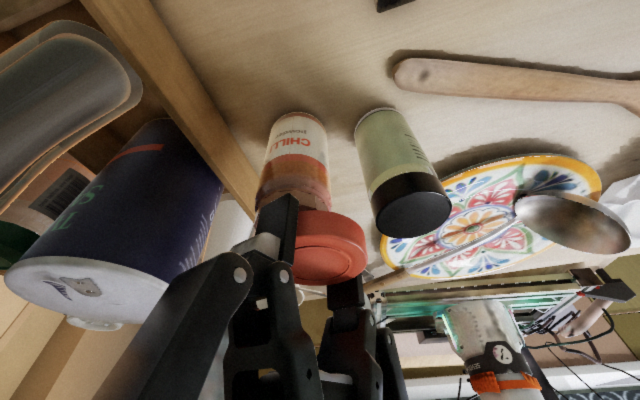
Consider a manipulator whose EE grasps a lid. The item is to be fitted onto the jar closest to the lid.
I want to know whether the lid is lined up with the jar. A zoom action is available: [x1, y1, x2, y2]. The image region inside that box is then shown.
[230, 120, 450, 340]
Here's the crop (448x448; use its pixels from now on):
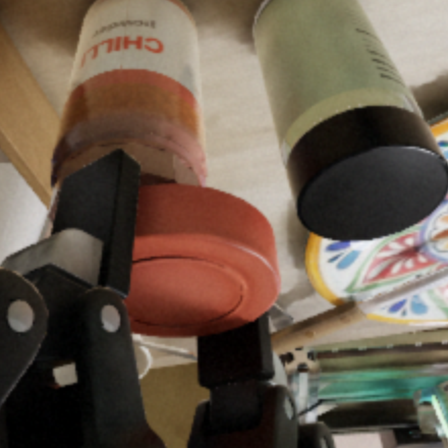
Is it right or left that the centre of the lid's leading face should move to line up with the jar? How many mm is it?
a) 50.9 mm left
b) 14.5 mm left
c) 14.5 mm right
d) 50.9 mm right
b
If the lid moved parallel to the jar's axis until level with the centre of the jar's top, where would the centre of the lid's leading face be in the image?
(173, 197)
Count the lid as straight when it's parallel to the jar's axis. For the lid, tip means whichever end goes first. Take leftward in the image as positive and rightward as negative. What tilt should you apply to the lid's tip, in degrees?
2°
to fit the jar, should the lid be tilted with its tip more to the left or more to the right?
left
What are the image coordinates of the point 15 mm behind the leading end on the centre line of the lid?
(174, 296)
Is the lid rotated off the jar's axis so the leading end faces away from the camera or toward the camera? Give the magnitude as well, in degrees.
Toward, 1°
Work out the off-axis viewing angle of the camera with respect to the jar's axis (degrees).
53°
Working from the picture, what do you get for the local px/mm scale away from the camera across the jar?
1.9
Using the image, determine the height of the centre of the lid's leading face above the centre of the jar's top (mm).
18.1 mm
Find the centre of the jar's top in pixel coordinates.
(126, 221)
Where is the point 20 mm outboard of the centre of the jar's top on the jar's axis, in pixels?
(123, 276)
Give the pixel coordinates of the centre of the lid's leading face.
(174, 246)
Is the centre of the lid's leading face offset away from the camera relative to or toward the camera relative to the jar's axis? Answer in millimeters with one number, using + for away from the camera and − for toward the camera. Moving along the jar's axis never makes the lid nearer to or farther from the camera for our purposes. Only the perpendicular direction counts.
-12.3
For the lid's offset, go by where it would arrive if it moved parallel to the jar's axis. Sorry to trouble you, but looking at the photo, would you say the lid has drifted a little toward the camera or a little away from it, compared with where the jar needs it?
toward
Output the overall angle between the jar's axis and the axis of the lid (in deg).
2°
